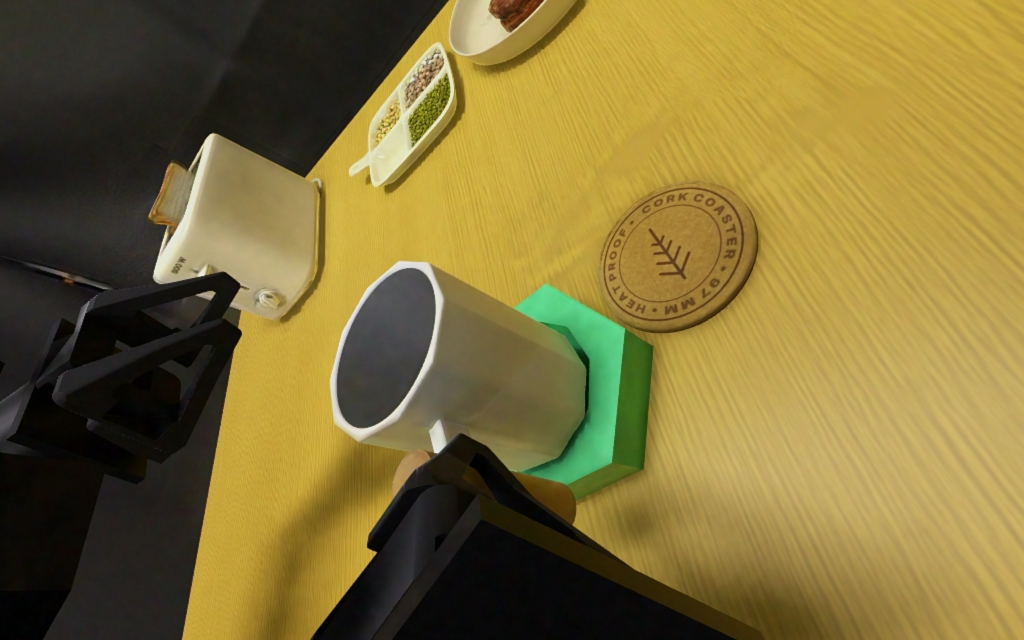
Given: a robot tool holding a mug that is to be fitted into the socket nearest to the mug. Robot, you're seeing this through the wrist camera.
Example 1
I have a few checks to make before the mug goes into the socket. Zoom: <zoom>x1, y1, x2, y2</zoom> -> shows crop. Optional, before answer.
<zoom>260, 270, 630, 640</zoom>
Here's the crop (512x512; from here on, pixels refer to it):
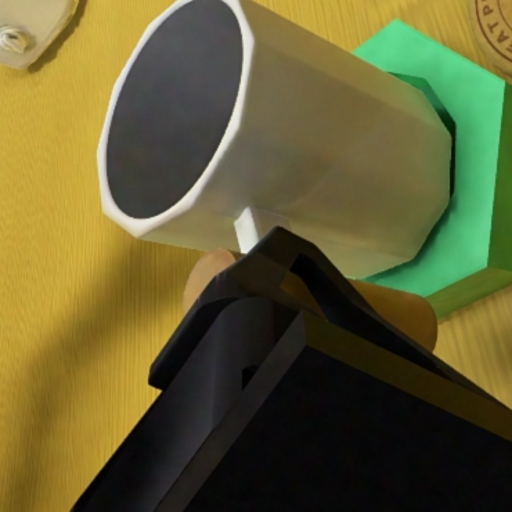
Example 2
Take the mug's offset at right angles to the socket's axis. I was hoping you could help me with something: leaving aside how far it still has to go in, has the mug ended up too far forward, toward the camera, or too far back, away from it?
forward
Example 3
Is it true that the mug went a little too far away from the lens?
No
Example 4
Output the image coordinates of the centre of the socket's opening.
[372, 165]
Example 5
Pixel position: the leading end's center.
[374, 176]
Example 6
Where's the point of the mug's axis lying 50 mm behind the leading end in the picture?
[289, 147]
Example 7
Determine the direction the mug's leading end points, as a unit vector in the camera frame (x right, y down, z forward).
[0.66, 0.34, 0.67]
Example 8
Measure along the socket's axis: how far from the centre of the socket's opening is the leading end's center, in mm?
1.6 mm
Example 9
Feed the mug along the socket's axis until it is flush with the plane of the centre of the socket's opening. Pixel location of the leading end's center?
[376, 177]
